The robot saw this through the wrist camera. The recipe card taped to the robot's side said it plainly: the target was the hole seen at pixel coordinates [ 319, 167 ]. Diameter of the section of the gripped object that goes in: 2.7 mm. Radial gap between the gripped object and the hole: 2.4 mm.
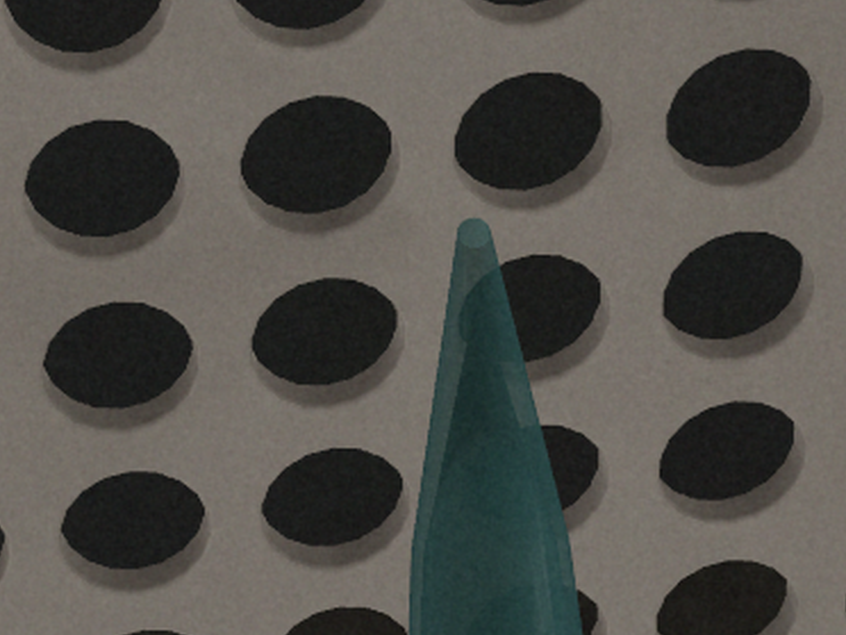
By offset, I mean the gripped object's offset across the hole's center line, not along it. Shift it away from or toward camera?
Toward
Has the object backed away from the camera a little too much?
Yes
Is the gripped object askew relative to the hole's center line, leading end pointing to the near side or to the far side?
Far side
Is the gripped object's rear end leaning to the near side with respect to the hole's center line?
Yes
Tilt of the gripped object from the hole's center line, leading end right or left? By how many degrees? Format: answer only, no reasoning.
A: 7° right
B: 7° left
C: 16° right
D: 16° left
A
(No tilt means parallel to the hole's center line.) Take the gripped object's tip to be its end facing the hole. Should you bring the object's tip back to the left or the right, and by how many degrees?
The left, 7°
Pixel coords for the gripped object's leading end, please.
[473, 232]
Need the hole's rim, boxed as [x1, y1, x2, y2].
[241, 98, 397, 234]
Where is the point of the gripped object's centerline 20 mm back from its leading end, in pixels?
[484, 422]
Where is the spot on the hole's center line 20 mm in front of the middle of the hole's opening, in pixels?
[387, 402]
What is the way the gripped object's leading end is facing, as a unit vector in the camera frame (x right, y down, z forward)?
[0.07, -0.37, 0.93]
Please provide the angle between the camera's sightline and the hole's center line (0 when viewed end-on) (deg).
32
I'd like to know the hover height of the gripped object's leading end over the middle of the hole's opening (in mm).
4.1
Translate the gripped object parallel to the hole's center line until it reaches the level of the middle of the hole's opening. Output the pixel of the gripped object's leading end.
[458, 188]
